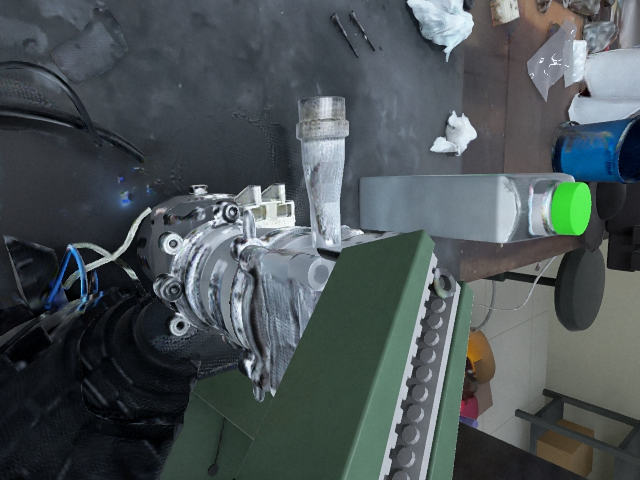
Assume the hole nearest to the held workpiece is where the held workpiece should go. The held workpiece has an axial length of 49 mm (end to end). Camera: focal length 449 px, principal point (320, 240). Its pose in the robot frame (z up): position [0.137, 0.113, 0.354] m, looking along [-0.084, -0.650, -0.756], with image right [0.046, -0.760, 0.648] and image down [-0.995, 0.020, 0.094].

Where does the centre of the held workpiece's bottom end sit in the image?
(321, 253)
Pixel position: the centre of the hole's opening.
(321, 274)
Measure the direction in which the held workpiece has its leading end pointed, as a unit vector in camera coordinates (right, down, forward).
[-0.55, -0.11, 0.83]
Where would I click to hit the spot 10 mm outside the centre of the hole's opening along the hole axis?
(341, 279)
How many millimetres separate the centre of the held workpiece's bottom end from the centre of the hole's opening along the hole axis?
8.6 mm
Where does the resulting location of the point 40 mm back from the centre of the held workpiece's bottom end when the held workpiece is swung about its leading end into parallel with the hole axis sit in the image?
(429, 272)
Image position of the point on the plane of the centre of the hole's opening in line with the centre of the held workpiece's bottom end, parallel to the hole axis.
(304, 250)
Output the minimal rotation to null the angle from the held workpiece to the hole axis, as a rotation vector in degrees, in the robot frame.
[7, 1, 0]
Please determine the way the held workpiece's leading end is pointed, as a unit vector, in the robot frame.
[0.02, -0.13, -0.99]
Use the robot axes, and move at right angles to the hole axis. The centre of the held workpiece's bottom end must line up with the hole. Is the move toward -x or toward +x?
-x
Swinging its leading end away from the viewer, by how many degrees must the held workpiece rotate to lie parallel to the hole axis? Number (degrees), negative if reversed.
-7
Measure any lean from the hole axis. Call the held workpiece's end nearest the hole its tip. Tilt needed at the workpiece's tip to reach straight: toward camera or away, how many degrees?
Toward, 7°
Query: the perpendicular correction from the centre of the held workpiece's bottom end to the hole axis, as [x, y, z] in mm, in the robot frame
[-8.5, -7.8, 0.0]
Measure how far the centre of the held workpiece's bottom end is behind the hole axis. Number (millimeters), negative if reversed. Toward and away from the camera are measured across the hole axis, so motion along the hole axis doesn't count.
-9.3
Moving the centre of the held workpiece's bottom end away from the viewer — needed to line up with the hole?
yes
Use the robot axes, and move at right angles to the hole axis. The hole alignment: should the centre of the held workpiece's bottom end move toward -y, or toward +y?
-y
